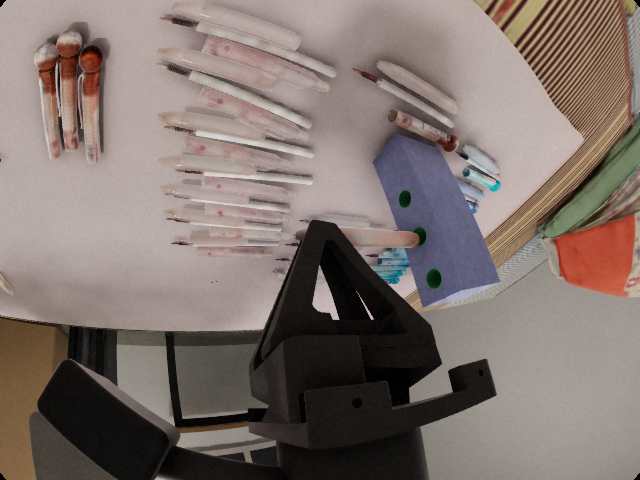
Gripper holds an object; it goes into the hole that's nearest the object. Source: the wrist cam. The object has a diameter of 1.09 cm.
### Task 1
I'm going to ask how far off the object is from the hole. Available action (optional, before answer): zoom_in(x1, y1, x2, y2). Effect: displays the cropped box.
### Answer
zoom_in(350, 180, 450, 280)
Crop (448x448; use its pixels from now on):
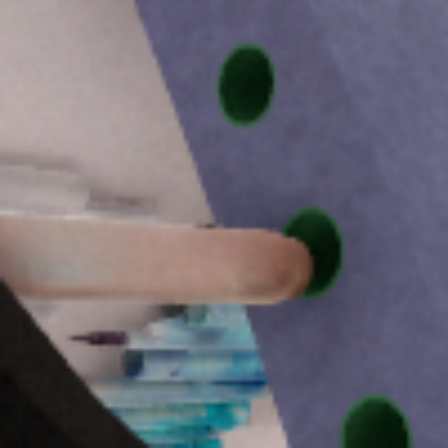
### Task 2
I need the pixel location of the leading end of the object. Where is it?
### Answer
(290, 268)
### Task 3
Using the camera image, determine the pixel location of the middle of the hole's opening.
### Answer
(310, 253)
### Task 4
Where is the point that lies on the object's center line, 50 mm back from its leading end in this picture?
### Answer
(16, 257)
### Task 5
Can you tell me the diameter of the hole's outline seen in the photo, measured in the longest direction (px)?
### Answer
82 px
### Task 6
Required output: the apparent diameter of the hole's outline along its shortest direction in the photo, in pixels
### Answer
59 px
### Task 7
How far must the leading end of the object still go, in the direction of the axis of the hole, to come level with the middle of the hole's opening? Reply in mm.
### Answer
2.7 mm
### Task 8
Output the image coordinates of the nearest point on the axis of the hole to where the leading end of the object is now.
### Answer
(298, 252)
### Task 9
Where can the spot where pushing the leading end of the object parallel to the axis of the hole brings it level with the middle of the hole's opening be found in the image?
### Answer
(302, 268)
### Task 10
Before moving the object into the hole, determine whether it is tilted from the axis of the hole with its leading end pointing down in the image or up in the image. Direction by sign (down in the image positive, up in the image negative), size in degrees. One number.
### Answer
0
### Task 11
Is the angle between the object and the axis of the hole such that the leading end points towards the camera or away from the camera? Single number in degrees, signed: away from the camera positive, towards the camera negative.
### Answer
-1
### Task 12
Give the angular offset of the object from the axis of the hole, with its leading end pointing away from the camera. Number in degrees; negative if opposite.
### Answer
-1
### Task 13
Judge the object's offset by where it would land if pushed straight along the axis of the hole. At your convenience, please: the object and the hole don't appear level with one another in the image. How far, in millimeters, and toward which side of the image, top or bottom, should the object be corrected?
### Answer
Toward the top, 2.5 mm
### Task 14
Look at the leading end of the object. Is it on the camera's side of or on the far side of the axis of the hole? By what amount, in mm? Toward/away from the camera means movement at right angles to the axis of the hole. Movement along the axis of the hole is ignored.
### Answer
Far side, 1.5 mm
